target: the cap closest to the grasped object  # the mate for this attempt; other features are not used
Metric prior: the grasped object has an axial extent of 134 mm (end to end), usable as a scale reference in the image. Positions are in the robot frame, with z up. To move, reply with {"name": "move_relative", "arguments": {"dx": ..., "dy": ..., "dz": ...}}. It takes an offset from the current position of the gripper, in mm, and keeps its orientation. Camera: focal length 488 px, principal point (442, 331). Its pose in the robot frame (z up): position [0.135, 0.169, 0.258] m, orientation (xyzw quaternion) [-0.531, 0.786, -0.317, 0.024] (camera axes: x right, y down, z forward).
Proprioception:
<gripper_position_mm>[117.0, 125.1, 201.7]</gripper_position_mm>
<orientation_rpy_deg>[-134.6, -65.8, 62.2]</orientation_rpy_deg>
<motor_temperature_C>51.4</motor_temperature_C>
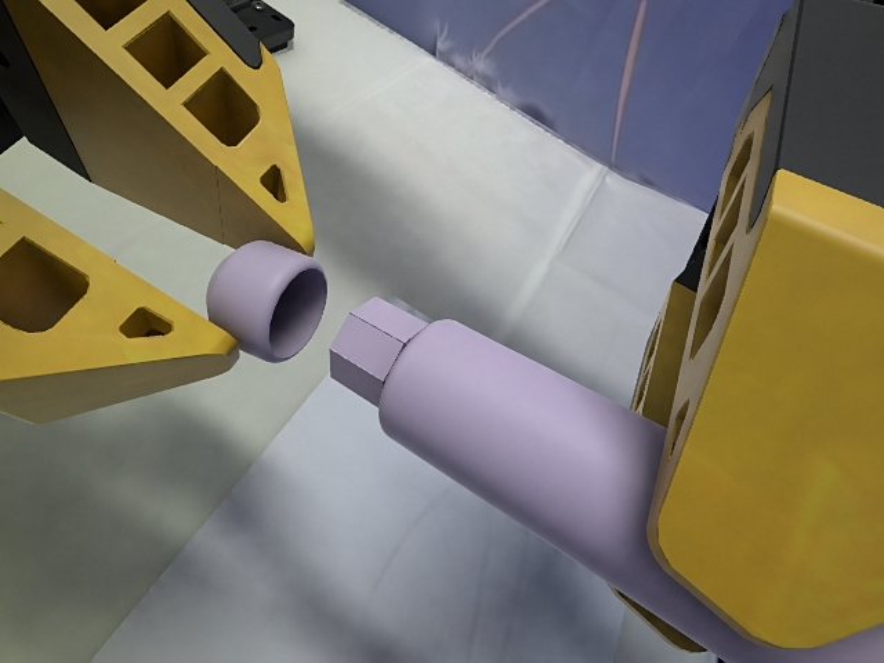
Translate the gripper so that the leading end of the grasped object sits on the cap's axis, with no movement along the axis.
{"name": "move_relative", "arguments": {"dx": 1.0, "dy": -2.8, "dz": -3.8}}
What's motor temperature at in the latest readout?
51.4 C
